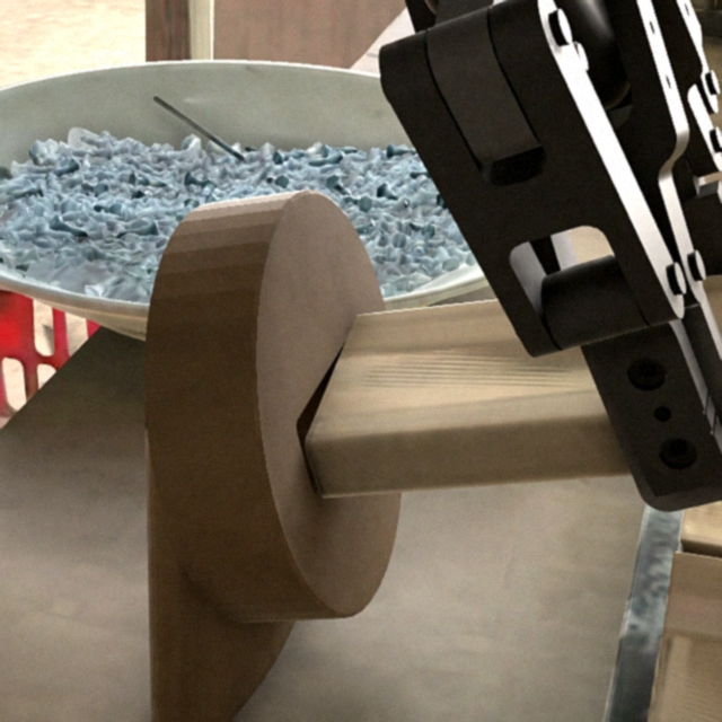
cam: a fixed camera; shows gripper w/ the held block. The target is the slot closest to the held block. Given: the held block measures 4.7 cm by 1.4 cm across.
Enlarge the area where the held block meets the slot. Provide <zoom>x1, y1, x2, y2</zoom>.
<zoom>190, 270, 620, 700</zoom>
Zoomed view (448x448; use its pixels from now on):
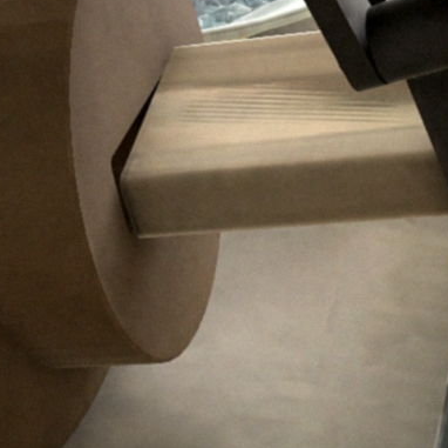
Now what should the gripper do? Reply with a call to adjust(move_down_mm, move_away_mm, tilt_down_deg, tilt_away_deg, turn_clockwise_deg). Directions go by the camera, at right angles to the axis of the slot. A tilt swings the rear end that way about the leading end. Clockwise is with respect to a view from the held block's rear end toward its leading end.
adjust(-0.1, -0.5, 0, 0, 8)
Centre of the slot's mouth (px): x=154, y=138
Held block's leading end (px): x=156, y=138
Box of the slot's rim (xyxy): [109, 49, 193, 236]
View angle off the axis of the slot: 70°
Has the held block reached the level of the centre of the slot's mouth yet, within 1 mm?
Yes
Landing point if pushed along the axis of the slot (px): x=155, y=138
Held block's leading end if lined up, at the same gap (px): x=155, y=138
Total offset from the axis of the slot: 0.5 mm
